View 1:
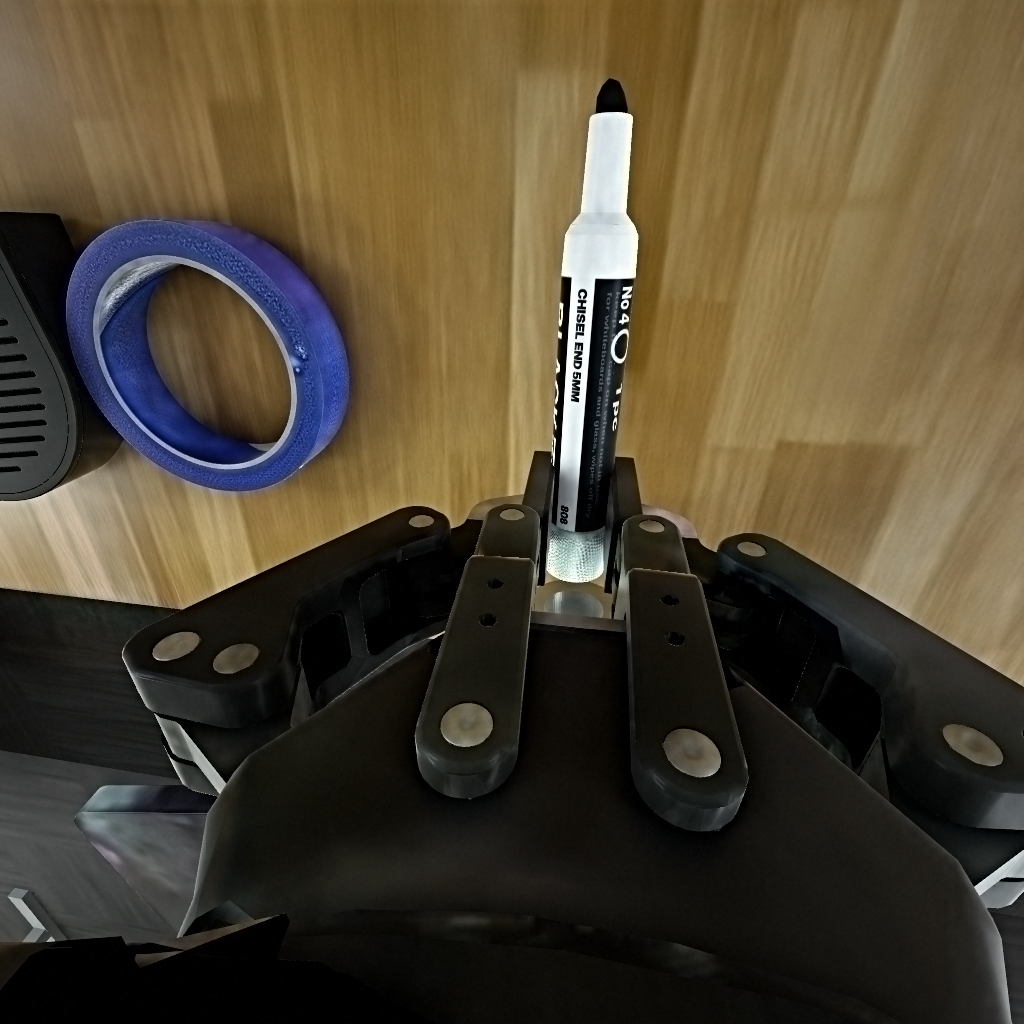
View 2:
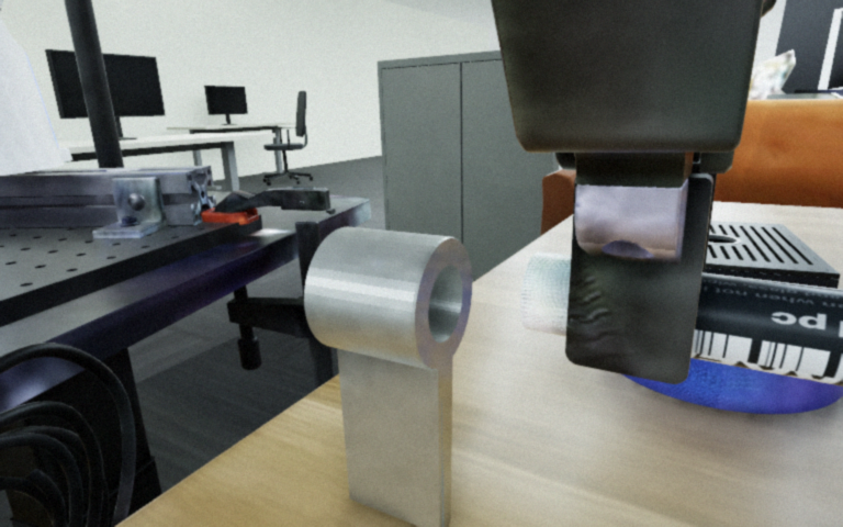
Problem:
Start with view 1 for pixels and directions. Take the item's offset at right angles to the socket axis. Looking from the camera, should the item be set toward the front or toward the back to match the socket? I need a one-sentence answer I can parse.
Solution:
It should be set toward the back.
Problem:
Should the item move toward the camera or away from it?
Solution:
away
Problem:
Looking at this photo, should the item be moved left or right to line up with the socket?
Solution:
It should be moved right.
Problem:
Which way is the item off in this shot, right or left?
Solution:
It's off to the left.
